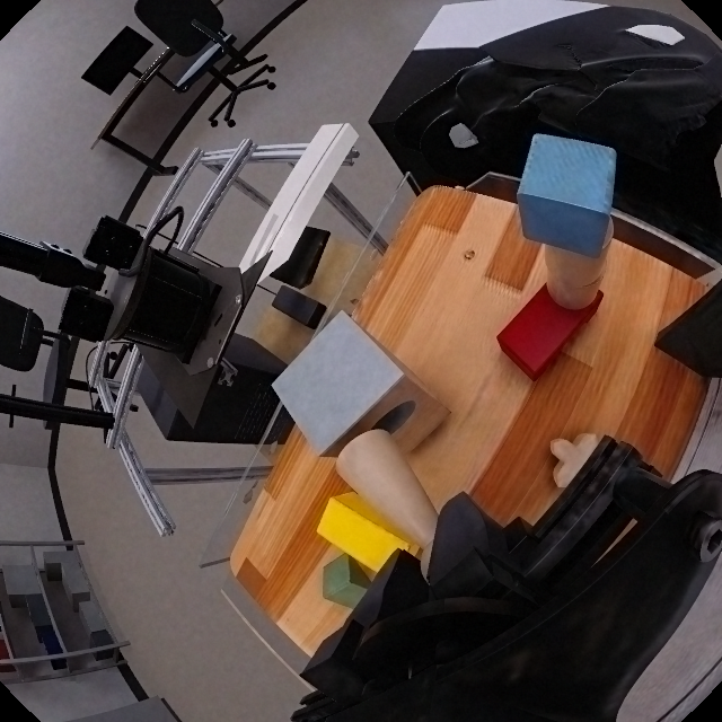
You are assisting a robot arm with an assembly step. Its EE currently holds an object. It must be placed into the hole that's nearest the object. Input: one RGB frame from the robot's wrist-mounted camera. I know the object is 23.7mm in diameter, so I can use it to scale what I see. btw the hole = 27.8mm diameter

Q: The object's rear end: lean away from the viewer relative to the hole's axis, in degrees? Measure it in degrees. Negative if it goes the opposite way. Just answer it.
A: -16.3

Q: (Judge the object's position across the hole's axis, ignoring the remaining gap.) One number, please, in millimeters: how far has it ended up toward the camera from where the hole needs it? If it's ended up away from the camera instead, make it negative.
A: +18.7 mm
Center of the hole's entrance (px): (390, 423)
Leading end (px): (364, 454)
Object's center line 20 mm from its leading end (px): (395, 493)
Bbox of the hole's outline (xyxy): [364, 400, 415, 445]
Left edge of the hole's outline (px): (365, 444)
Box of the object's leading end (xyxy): [335, 428, 391, 477]
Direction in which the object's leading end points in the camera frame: [-0.51, -0.49, 0.70]
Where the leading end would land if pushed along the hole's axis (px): (350, 436)
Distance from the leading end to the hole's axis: 24.4 mm
